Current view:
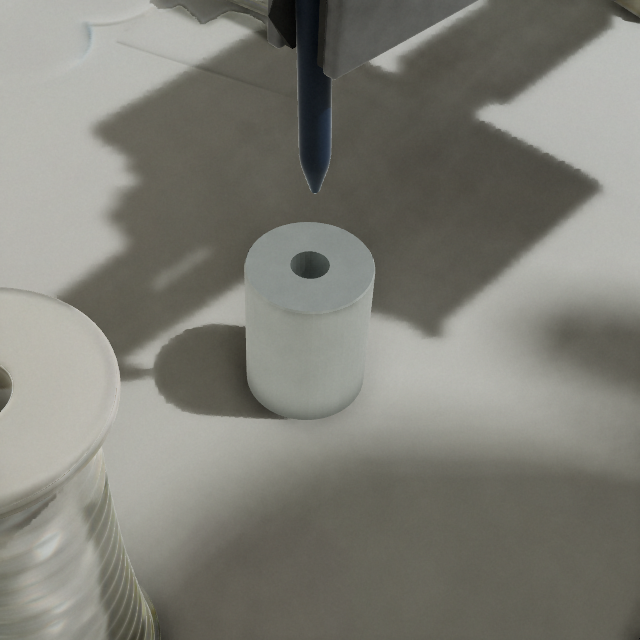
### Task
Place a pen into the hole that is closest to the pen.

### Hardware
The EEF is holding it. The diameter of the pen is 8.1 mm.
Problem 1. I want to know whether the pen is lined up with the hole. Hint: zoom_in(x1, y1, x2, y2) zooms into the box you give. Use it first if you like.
zoom_in(210, 90, 460, 340)
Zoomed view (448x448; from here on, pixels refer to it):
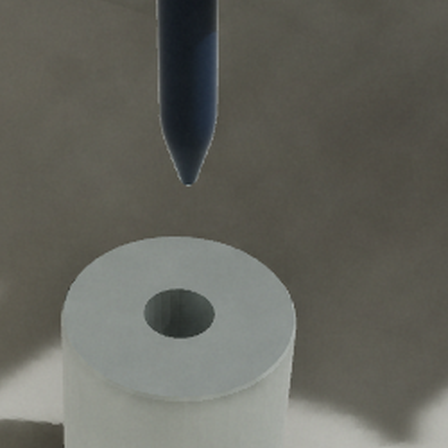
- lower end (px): x=188, y=186
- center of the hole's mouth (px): x=179, y=313
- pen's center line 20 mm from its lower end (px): x=188, y=80
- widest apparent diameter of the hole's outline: 71 px
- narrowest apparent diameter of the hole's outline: 49 px
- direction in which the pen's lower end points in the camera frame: [0.00, 0.64, 0.77]
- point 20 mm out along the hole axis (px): x=183, y=217
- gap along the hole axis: 28.7 mm
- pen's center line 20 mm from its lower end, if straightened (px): x=193, y=74
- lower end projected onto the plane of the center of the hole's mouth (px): x=182, y=327
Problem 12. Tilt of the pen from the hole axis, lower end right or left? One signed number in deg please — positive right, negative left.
2
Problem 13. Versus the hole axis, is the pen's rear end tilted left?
yes
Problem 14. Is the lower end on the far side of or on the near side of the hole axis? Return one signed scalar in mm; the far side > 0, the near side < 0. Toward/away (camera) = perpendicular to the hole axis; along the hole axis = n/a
-3.1
